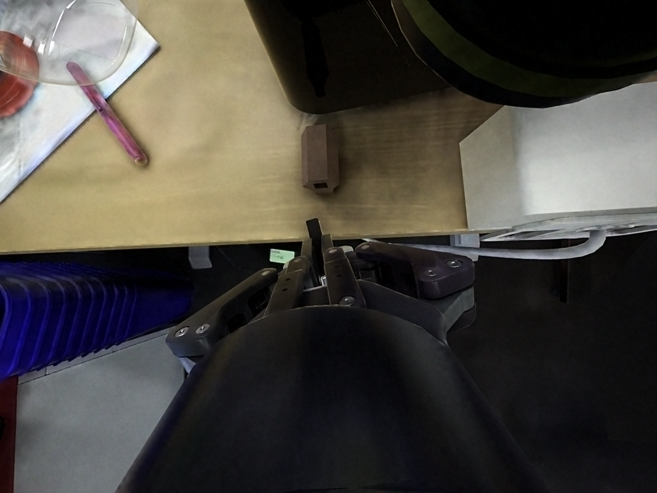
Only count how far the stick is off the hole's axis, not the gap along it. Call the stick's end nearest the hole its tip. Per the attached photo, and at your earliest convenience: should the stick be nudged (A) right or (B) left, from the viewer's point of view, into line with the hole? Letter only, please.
A
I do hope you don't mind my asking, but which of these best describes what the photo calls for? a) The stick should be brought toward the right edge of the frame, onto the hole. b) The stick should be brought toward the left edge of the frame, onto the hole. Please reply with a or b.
a
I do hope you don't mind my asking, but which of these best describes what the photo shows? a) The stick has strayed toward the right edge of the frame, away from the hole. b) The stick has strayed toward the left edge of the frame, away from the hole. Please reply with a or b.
b
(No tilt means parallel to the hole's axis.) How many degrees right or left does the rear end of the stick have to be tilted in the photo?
12° left.
